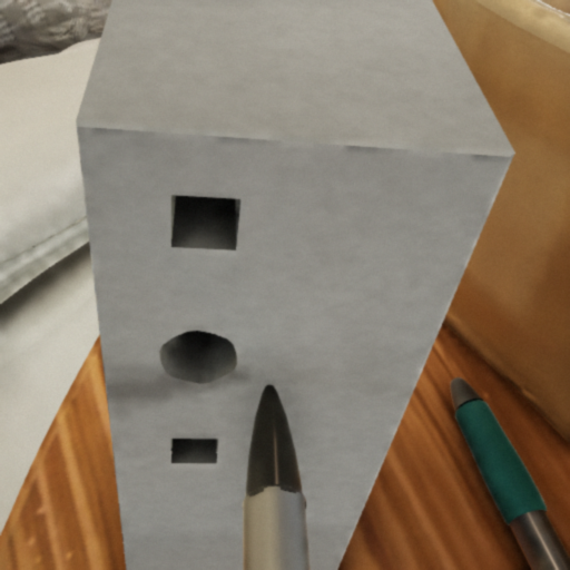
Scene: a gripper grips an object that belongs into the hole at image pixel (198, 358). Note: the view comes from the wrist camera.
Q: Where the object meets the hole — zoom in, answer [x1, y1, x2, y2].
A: [90, 260, 400, 570]
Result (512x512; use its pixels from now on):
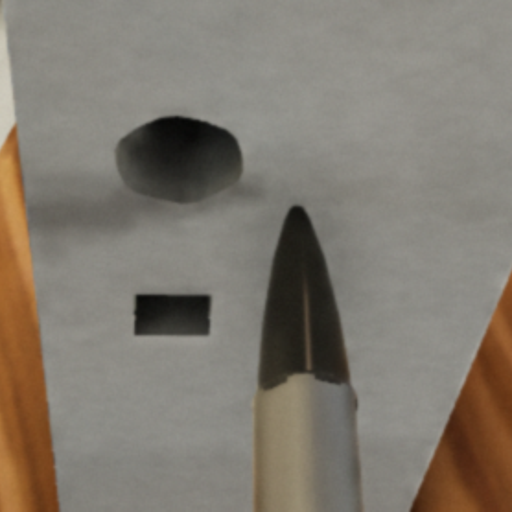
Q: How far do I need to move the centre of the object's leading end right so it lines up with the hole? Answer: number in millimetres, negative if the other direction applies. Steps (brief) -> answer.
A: Leading end at (296, 210), hole at (179, 161)
Gap along the axis ≈ 3.3 mm
Pushed straight in, it lands at (295, 181)
Its miss has a component of 115.3 px right
Scale that way ≈ 10.97 px/mm
Offset = 115.3 / 10.97 = 10.5 mm
Answer: -10.5
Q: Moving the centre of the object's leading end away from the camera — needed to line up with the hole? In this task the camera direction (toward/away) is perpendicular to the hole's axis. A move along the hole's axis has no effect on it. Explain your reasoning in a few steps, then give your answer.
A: Leading end at (296, 210), hole at (179, 161)
Gap along the axis ≈ 3.3 mm
Pushed straight in, it lands at (295, 181)
Its miss has a component of 22.0 px away from the camera
Scale that way ≈ 6.85 px/mm
Offset = 22.0 / 6.85 = 3.2 mm
Answer: no
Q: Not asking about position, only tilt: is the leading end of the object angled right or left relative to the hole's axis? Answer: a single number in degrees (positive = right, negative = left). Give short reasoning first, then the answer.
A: Leading end at (296, 210)
20 mm back along its center line: (305, 419)
If it were straight, that would be at (308, 419)
The difference has a component of 3.3 px left
At about 12.83 px/mm, that's 3.3 / 12.83 = 0.3 mm
Its rear end leans asin(0.3 / 20) = 1° that way, so its leading end points right
Answer: +1
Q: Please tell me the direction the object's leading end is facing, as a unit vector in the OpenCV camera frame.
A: [-0.05, -0.70, 0.71]
